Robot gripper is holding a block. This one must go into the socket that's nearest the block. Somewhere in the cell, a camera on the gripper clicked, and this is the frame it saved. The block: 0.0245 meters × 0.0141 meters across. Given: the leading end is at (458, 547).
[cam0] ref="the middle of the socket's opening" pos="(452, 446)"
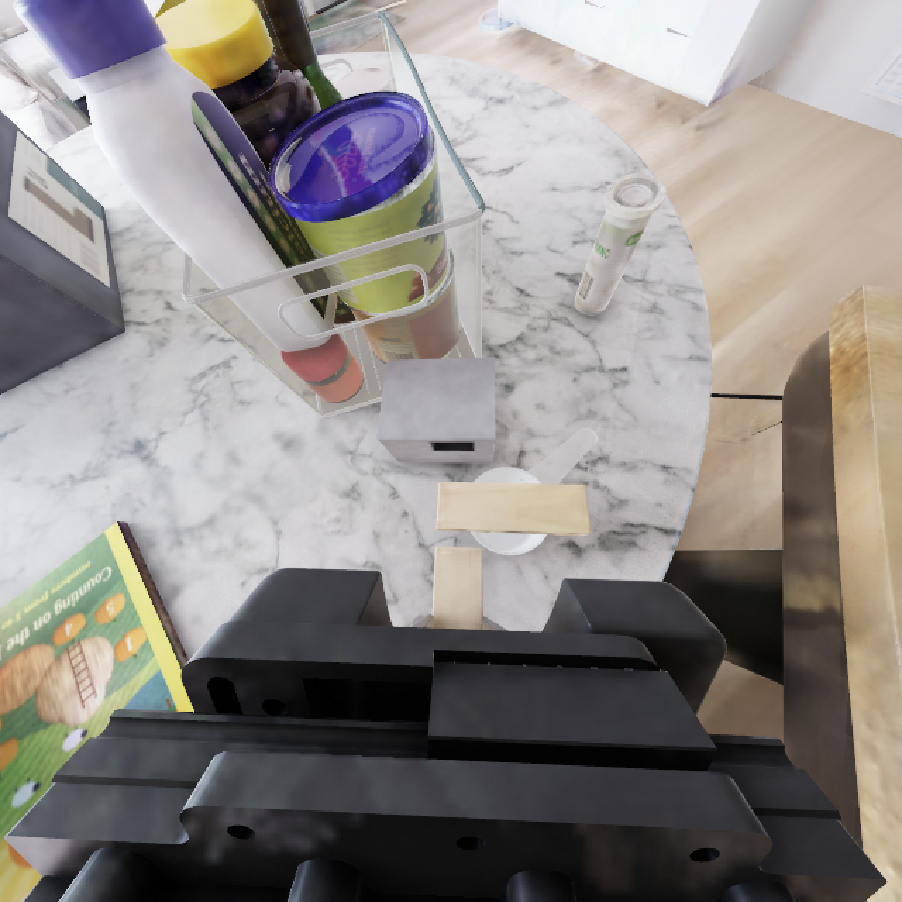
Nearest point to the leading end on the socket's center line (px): (448, 547)
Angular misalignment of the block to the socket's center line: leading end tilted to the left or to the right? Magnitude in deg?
0 degrees
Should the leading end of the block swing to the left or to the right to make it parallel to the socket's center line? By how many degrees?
0 degrees
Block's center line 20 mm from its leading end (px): (458, 588)
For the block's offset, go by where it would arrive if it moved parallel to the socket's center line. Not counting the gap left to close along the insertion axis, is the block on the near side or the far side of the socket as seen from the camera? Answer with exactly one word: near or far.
near
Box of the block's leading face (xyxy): [435, 546, 482, 549]
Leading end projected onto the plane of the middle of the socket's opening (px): (462, 439)
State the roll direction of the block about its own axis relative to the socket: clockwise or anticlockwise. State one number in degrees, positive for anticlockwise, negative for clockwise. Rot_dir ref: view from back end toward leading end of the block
-5
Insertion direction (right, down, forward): [0.04, -0.94, 0.33]
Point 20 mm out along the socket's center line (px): (451, 476)
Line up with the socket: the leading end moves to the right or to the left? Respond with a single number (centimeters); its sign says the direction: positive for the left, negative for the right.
0.6
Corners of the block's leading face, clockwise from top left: (435, 546), (482, 547), (480, 549), (437, 547)
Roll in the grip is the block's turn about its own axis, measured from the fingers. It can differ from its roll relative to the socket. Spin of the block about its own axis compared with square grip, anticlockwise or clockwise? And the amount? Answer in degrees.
1 degree anticlockwise
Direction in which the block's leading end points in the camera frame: [0.03, -0.93, 0.35]
